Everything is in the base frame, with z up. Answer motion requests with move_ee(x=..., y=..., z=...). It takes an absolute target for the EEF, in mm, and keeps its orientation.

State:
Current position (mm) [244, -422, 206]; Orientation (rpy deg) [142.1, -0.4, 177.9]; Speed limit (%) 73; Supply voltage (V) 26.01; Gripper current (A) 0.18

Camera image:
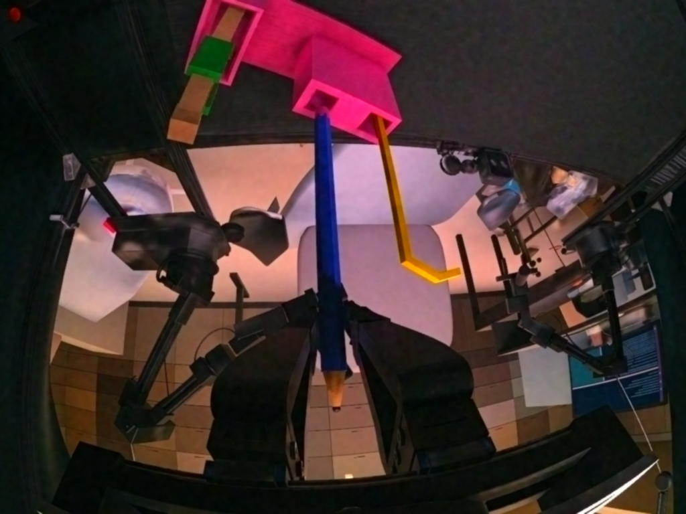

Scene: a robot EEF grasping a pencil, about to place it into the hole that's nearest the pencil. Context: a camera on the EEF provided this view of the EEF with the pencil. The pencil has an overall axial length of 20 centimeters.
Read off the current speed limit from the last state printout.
73%
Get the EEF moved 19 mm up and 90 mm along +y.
move_ee(x=244, y=-332, z=225)
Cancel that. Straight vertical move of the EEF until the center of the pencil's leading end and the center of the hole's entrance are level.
move_ee(x=244, y=-422, z=198)
